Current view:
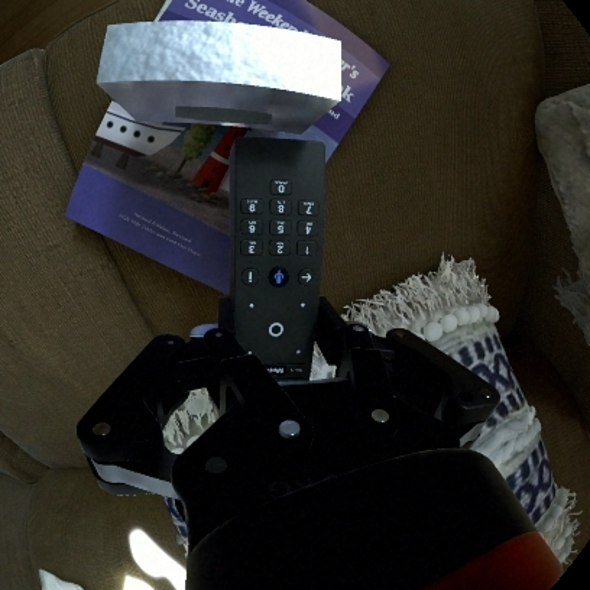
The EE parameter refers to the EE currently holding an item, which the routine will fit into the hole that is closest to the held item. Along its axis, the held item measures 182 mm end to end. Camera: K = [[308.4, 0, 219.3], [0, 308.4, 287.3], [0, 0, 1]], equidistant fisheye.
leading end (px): (277, 141)
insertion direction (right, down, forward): [0.09, -0.96, -0.26]
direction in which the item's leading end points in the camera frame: [0.00, -0.97, -0.24]
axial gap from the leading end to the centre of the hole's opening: 8.9 mm
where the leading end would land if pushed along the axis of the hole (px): (278, 124)
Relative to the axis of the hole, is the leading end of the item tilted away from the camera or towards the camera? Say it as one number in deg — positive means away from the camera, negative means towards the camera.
0
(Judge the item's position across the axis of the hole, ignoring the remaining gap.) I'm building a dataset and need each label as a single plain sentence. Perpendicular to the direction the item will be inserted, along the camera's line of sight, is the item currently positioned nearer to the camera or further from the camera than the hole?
It is positioned further from the camera.
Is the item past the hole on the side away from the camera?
Yes
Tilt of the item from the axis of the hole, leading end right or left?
left
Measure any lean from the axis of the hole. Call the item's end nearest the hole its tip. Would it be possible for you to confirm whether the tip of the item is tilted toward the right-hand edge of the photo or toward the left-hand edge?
It is tilted toward the left-hand edge.
